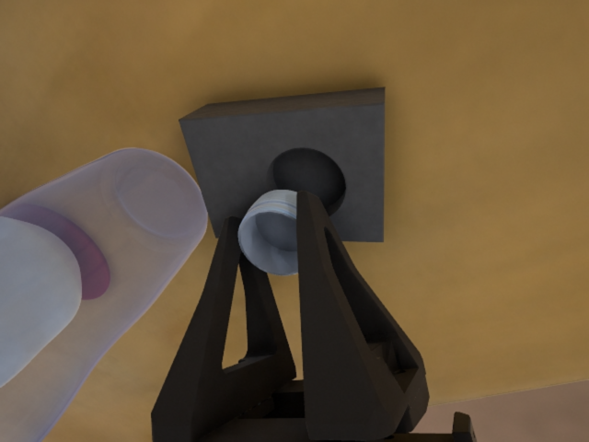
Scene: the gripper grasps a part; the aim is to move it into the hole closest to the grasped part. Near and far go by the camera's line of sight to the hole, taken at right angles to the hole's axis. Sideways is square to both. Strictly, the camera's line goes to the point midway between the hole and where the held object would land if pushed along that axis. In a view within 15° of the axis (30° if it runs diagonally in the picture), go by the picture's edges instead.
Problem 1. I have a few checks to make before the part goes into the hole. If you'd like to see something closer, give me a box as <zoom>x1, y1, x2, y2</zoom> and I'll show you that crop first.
<zoom>230, 100, 430, 300</zoom>
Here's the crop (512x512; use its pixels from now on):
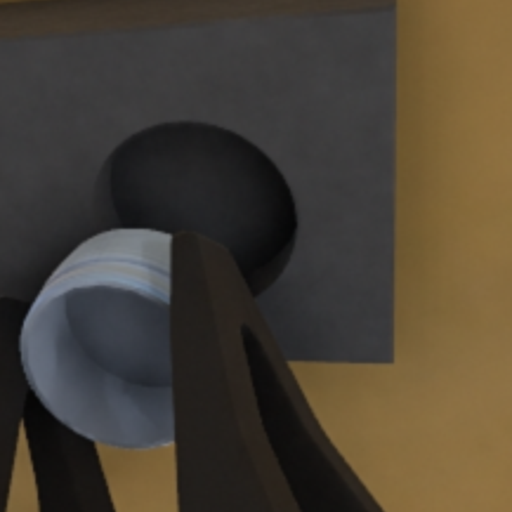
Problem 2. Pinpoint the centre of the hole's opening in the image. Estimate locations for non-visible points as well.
(191, 222)
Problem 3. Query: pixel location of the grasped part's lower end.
(147, 311)
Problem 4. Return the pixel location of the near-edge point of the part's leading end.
(182, 235)
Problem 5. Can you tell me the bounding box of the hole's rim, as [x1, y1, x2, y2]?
[92, 121, 297, 310]
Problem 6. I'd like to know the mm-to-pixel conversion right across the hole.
6.1
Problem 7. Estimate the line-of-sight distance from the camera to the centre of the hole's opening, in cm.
13.8 cm
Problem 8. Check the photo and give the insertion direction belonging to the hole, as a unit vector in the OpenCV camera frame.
[0.23, -0.53, 0.81]
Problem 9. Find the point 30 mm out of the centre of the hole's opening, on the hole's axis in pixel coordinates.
(146, 322)
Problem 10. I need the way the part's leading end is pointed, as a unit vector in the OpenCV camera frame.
[0.26, -0.48, 0.84]
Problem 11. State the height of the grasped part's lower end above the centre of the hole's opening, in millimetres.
2.7 mm
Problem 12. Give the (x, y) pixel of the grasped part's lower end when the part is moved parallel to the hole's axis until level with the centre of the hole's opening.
(151, 303)
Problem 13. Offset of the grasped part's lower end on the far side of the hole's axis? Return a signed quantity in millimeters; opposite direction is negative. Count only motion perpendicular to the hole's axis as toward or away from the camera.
18.2
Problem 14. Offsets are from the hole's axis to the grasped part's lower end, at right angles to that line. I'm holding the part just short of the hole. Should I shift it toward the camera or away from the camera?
I should shift it toward the camera.
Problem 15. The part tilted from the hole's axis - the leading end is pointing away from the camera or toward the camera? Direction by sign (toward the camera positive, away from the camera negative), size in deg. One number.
-2
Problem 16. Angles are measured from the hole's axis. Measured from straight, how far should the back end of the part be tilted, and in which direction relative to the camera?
2°, away from the camera
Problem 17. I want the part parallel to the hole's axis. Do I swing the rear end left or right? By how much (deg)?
right, 3 degrees
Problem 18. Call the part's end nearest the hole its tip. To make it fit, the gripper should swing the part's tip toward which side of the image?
Left
